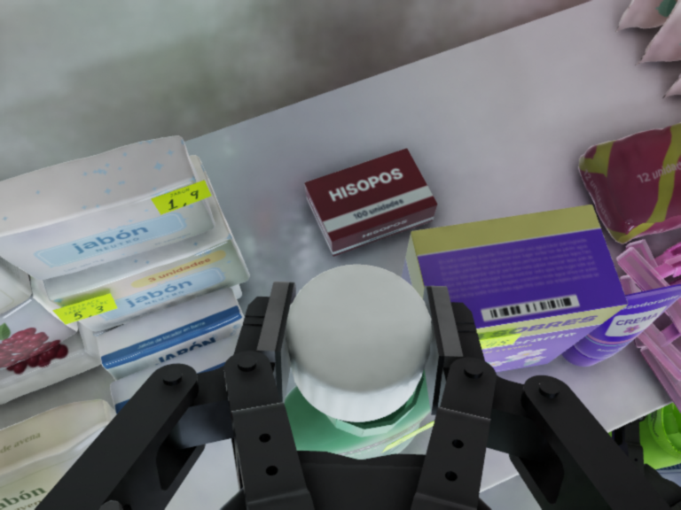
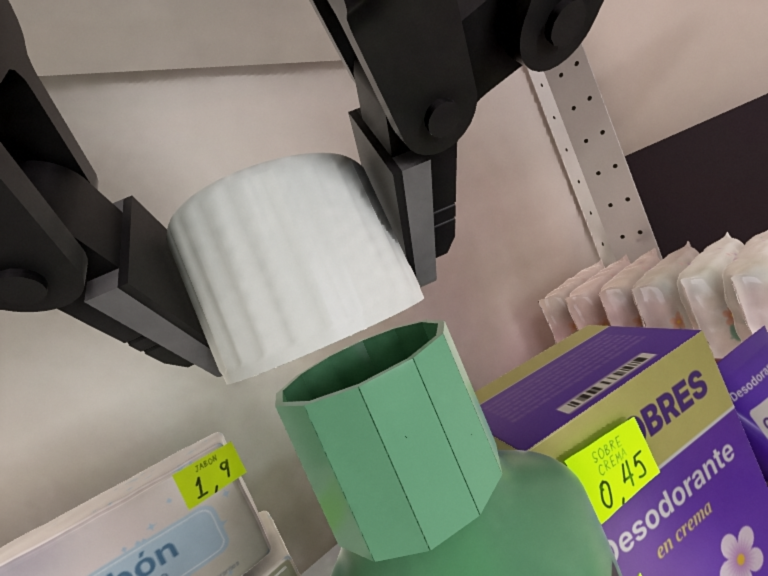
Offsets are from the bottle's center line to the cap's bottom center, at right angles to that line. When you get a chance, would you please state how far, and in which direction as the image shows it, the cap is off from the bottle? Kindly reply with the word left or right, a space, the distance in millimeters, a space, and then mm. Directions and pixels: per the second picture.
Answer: left 4.2 mm

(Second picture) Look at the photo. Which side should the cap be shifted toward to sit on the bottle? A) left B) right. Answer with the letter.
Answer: B

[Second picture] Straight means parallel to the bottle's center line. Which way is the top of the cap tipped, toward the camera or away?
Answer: away

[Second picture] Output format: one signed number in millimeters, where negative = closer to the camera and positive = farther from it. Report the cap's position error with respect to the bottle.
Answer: 3.5
